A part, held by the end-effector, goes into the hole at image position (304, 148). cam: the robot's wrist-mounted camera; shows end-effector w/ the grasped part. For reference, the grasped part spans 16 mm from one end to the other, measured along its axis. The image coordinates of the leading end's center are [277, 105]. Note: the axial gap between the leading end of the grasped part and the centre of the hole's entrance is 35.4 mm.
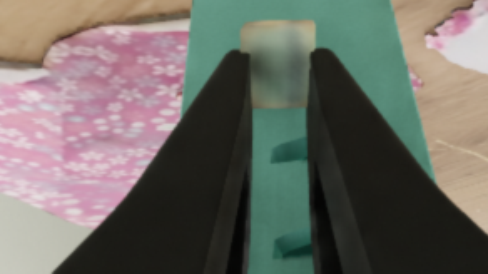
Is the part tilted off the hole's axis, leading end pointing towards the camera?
yes

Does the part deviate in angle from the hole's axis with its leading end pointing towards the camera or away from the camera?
towards

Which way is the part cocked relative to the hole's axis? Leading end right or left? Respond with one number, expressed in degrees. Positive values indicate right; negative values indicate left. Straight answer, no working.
-12

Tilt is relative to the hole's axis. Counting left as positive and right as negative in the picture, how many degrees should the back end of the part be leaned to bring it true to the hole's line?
12°

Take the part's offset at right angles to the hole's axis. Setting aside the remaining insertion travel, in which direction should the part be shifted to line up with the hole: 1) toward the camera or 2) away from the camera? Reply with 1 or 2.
2

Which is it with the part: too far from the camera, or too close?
Too close to the camera, 9.5 mm.
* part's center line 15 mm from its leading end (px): [278, 27]
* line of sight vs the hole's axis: 26°
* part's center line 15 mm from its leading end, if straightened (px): [258, 46]
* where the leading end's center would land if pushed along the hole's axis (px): [307, 195]
